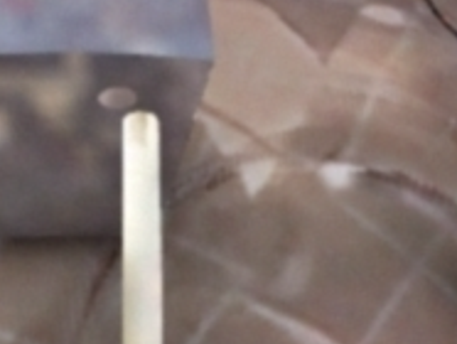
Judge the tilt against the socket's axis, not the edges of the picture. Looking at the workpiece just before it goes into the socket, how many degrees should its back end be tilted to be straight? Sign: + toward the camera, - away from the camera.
-2°
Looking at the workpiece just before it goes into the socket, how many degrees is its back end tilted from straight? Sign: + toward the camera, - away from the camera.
+2°
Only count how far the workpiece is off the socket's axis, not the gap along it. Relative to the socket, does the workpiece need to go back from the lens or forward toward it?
Back from the lens, 3.9 mm.
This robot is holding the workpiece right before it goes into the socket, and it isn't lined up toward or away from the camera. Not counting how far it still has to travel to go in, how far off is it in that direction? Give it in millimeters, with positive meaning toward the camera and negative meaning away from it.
+3.9 mm
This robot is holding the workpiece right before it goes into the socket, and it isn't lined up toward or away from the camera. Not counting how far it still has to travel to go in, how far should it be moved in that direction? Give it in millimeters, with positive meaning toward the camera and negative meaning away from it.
-3.9 mm
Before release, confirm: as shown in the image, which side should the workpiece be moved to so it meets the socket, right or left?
Left
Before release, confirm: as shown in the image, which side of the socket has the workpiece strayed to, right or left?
Right
